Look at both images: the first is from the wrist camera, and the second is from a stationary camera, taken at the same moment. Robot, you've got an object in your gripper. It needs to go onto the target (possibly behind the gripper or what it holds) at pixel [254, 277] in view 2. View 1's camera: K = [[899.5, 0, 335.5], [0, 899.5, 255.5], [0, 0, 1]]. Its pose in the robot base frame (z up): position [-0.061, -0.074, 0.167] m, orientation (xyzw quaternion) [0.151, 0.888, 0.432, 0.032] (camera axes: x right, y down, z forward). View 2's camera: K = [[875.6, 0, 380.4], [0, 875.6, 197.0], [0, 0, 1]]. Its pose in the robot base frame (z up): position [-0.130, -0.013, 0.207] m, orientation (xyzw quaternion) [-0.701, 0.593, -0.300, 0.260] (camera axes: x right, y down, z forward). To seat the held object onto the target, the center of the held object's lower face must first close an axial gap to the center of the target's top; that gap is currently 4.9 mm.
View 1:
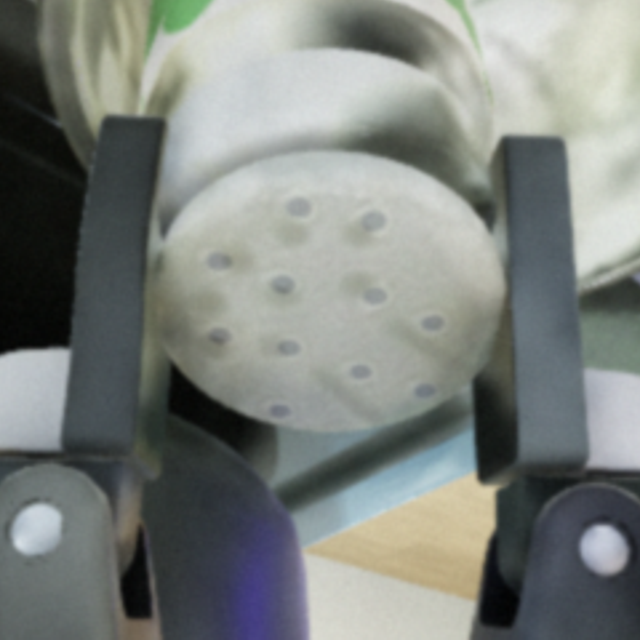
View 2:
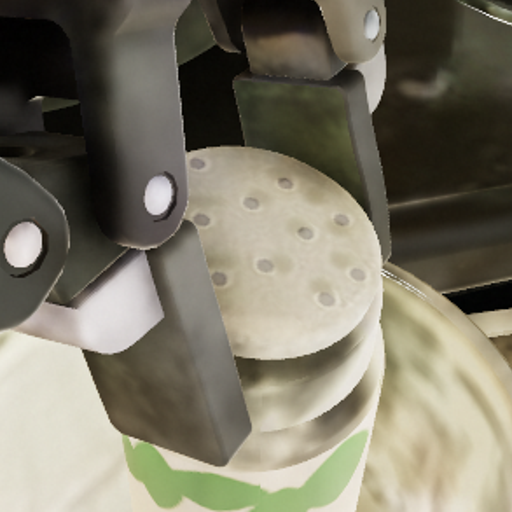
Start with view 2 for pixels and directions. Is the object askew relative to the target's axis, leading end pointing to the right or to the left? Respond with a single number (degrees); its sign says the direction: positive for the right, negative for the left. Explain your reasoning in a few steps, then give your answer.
Leading end at [252, 254]
10 mm back along its center line: [268, 211]
If it were straight, that would be at [253, 208]
The difference has a component of 14.7 px to the right
At about 6.93 px/mm, that's 14.7 / 6.93 = 2.1 mm
Its tail end leans asin(2.1 / 10) = 12° that way, so its leading end points to the left
Answer: -12
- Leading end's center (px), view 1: [329, 290]
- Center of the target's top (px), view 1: [327, 254]
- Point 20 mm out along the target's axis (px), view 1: [341, 406]
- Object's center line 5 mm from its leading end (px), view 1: [329, 321]
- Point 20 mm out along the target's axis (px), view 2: [256, 184]
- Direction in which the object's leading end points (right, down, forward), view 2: [-0.32, 0.68, 0.66]
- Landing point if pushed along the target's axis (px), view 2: [252, 275]
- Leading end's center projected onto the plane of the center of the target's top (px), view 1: [326, 257]
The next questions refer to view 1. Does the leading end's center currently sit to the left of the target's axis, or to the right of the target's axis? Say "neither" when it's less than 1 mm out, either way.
neither
